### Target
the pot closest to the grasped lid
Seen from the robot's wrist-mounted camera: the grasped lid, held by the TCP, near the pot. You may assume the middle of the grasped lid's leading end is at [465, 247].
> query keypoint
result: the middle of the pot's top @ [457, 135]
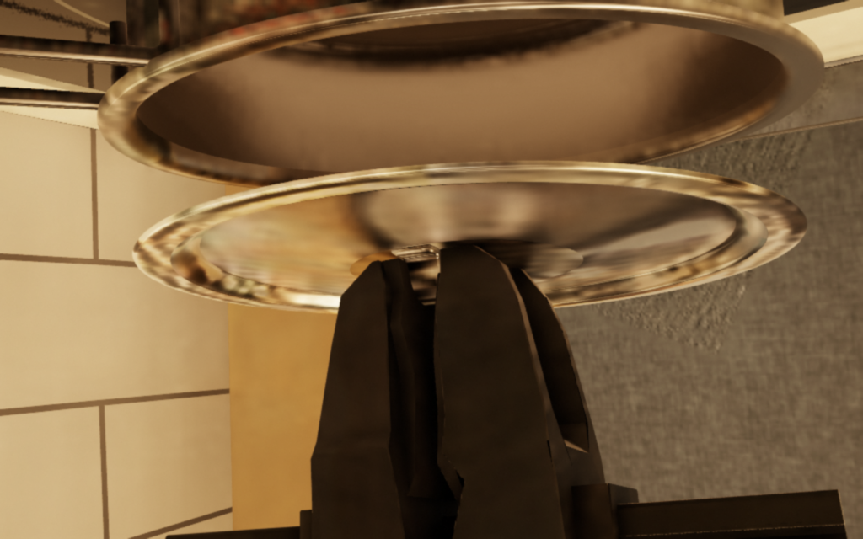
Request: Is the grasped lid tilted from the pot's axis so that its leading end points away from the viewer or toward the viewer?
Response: Away
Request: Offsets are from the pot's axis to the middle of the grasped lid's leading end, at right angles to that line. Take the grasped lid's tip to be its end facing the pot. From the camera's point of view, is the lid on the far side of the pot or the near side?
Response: The far side
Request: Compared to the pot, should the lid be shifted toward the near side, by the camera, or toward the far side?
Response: Toward the near side, 12.4 mm.
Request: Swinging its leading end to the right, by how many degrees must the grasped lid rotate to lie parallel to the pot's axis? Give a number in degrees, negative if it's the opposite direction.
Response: -1
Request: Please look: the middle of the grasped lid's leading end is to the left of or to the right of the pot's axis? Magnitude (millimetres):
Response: 0.1 mm right
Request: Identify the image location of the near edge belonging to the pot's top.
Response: [448, 9]
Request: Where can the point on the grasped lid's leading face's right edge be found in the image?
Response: [739, 235]
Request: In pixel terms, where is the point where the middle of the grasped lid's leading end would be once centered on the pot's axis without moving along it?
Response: [464, 239]
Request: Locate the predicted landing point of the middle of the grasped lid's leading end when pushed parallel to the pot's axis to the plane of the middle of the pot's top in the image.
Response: [459, 153]
